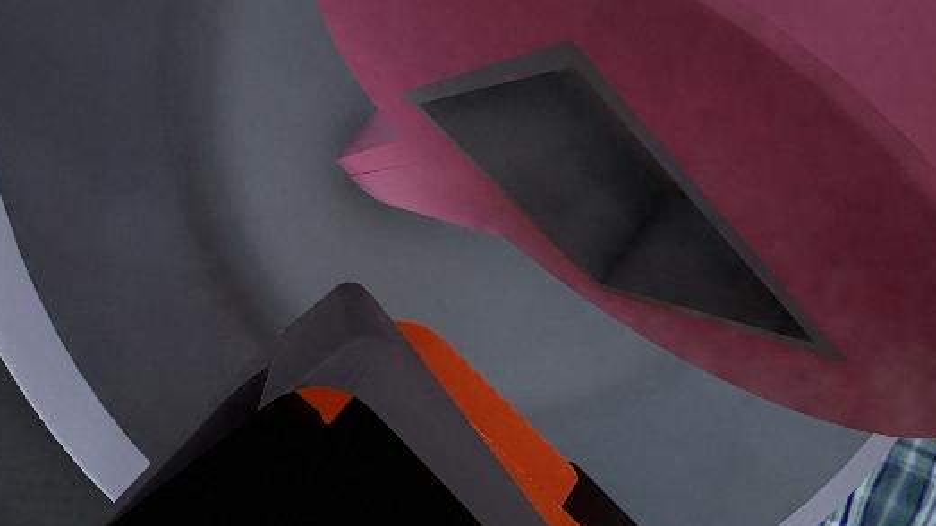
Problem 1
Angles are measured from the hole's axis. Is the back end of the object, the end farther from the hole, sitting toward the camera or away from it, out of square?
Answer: Toward the camera
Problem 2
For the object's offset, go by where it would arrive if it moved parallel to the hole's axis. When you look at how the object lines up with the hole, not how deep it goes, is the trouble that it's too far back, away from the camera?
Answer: Yes
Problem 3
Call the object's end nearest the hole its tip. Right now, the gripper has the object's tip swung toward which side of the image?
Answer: Left
